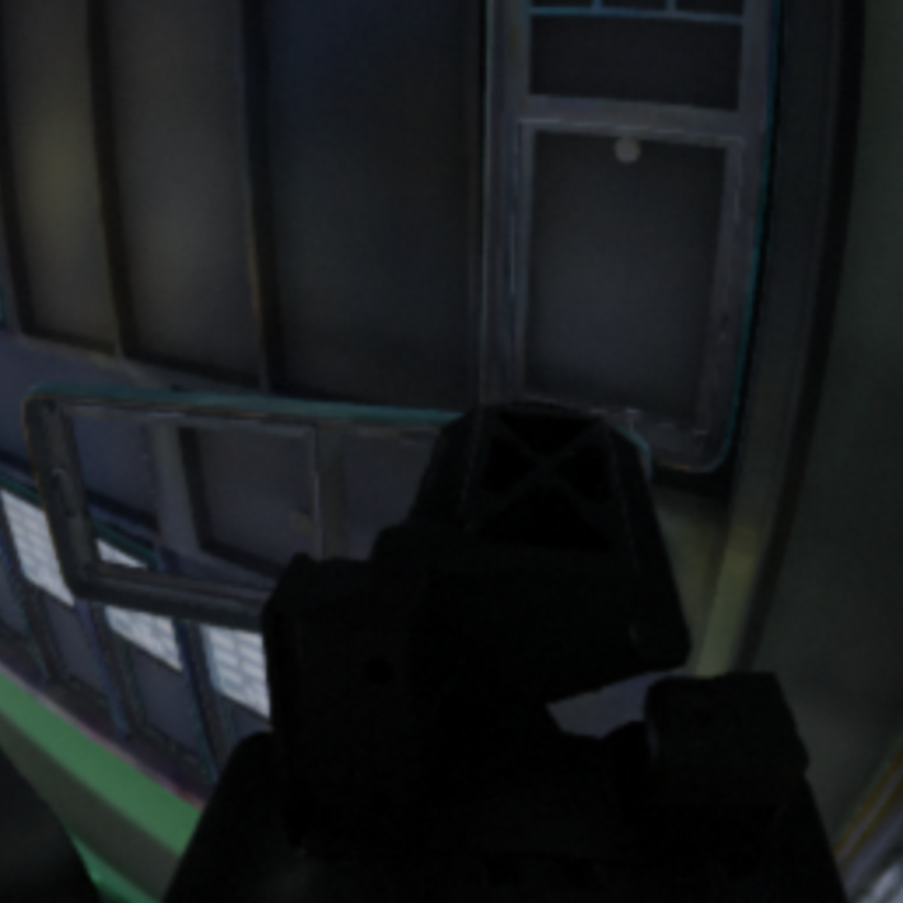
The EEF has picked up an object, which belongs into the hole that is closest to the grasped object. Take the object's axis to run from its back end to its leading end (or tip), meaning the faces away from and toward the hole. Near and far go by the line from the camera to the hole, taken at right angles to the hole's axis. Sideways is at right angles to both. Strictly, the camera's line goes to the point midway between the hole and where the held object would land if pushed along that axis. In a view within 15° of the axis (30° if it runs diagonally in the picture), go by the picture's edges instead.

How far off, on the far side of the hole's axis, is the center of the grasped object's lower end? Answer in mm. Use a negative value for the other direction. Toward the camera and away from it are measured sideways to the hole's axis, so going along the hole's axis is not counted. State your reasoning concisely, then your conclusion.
Leading end at (313, 520), hole at (364, 532)
Gap along the axis ≈ 37.1 mm
Pushed straight in, it lands at (404, 448)
Its miss has a component of 84.5 px toward the camera
Scale that way ≈ 2.84 px/mm
Offset = 84.5 / 2.84 = 29.8 mm
Answer: -29.8
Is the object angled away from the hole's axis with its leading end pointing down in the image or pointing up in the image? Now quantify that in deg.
up, 13°
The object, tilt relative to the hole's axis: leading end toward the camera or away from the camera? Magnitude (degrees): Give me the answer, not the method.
away, 13°
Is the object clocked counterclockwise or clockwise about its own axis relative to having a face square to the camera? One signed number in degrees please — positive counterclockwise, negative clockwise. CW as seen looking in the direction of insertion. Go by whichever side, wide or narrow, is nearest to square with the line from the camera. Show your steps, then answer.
Across its leading end, its midline runs from (58, 486) to (631, 551)
Square to the camera, that would run from (60, 363) to (574, 663)
So it's rolled about 29° counterclockwise
Answer: 29
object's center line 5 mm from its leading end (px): (306, 533)
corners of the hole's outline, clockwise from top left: (168, 383), (631, 497), (599, 696), (196, 550)
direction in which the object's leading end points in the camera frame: [0.14, -0.42, 0.90]
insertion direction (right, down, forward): [0.45, -0.38, 0.81]
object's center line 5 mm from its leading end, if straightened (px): (299, 531)
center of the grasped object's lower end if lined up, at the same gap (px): (279, 607)
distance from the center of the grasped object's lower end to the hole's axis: 31.3 mm
